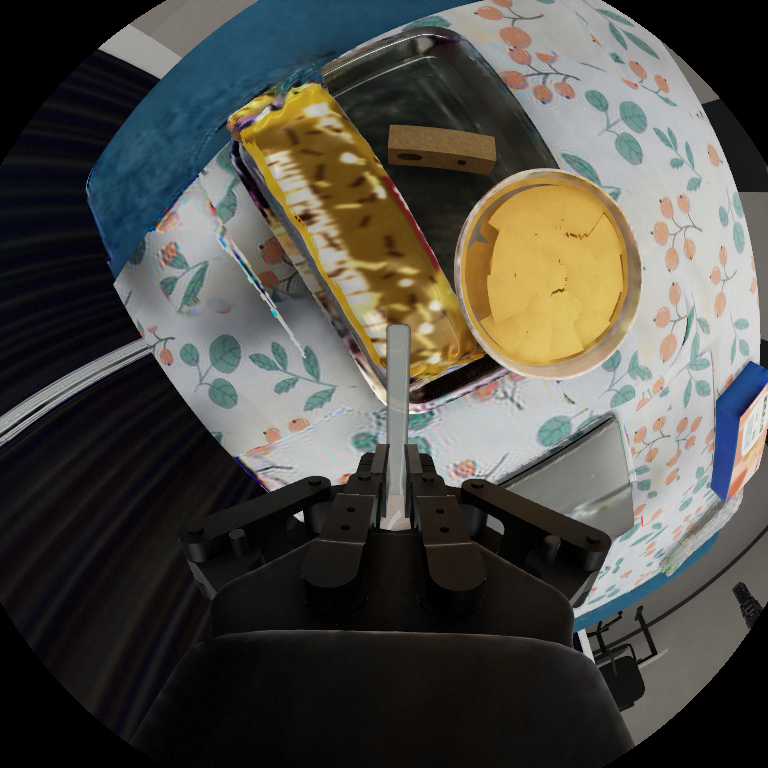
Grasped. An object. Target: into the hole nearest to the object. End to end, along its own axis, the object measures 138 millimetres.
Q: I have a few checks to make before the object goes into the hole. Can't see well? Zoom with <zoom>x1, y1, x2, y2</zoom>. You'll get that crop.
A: <zoom>200, 110, 600, 510</zoom>
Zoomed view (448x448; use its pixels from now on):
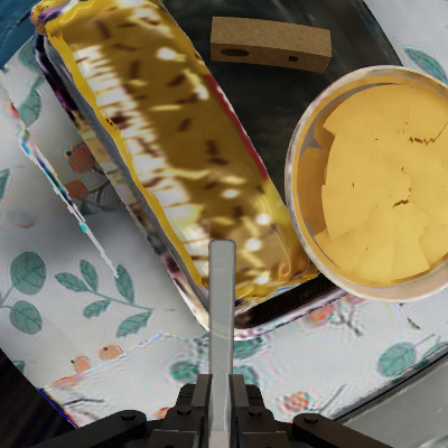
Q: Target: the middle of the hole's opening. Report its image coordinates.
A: [234, 52]
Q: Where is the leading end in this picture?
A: [222, 239]
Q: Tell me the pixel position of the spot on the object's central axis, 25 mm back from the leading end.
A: [221, 296]
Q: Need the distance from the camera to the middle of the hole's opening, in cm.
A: 19.1 cm
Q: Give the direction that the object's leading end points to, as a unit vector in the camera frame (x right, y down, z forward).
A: [0.01, -1.00, -0.10]
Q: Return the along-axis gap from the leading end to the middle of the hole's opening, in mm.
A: 101
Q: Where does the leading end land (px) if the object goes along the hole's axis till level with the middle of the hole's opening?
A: [234, 46]
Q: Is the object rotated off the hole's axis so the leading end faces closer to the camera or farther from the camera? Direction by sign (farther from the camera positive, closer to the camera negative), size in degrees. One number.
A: 1
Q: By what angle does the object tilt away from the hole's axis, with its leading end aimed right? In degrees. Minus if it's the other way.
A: -4
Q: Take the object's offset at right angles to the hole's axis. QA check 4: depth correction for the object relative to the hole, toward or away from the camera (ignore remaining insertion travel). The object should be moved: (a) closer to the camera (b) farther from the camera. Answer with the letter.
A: b
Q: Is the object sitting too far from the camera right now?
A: No
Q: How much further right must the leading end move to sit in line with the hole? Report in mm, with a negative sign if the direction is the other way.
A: 0
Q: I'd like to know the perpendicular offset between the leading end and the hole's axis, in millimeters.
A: 5
